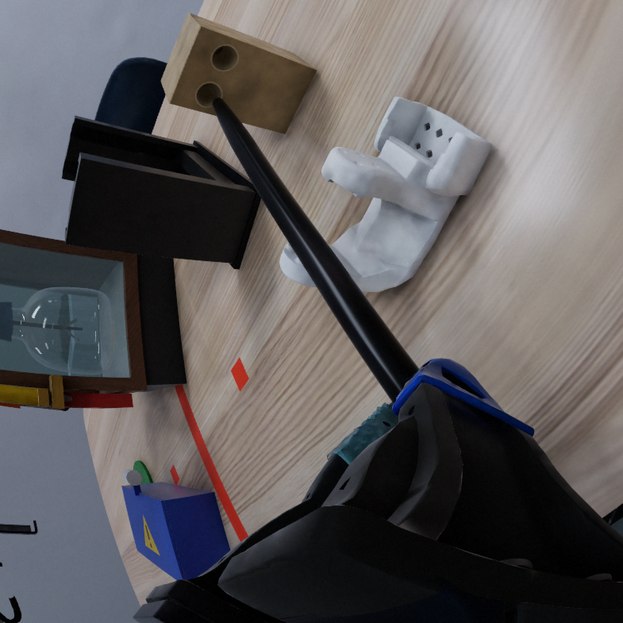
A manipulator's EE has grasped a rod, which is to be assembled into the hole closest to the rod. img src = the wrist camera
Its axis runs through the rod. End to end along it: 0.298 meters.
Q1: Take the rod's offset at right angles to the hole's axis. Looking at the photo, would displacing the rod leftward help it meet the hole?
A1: Yes
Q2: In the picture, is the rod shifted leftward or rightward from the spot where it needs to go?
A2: It's shifted rightward.
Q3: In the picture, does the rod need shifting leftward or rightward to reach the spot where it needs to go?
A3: It needs shifting leftward.
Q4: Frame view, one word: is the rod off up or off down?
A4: down
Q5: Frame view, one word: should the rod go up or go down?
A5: up
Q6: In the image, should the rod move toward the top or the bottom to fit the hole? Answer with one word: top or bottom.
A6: top
